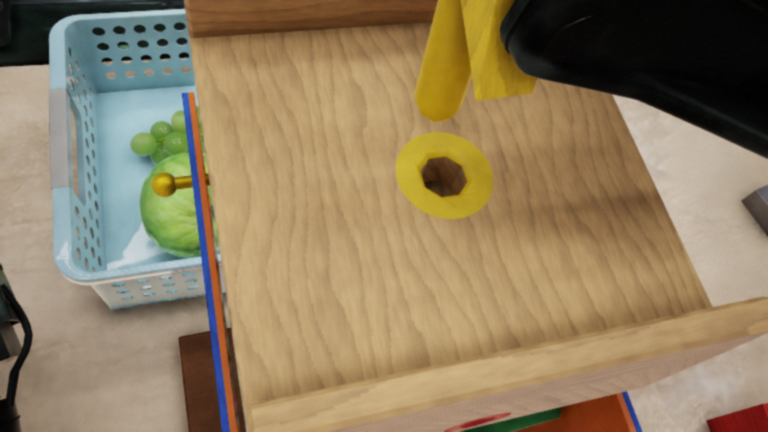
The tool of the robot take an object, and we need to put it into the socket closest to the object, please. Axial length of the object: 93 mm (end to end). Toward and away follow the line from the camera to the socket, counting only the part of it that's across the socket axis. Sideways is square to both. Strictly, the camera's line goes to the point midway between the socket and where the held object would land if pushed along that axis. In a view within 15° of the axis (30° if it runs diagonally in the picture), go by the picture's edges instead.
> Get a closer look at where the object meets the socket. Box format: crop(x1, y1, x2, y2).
crop(280, 20, 580, 320)
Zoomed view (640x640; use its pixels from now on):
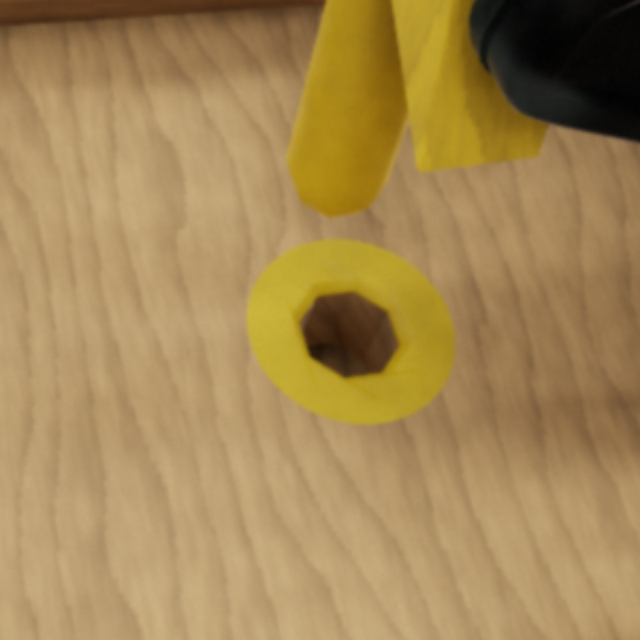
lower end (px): (331,187)
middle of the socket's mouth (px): (352,328)
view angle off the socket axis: 34.3 deg
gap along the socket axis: 15.2 mm
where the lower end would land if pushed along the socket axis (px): (300,267)
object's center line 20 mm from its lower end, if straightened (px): (383,57)

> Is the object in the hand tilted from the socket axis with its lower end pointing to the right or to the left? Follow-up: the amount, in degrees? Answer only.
right, 3.2 deg

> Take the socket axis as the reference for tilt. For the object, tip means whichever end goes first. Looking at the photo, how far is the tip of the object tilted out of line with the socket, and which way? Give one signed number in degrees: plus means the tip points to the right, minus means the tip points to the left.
3.2°

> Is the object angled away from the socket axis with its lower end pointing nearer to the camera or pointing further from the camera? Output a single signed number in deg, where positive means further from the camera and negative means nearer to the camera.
-2.3

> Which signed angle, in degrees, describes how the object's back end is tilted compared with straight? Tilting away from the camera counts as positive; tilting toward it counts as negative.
+2.3°

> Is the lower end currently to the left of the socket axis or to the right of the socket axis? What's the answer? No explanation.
left

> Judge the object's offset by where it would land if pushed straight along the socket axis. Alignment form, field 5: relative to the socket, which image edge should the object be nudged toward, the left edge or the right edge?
Right edge

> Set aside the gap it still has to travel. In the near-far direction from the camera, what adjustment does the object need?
Move it nearer the camera.

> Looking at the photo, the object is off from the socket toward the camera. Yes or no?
No
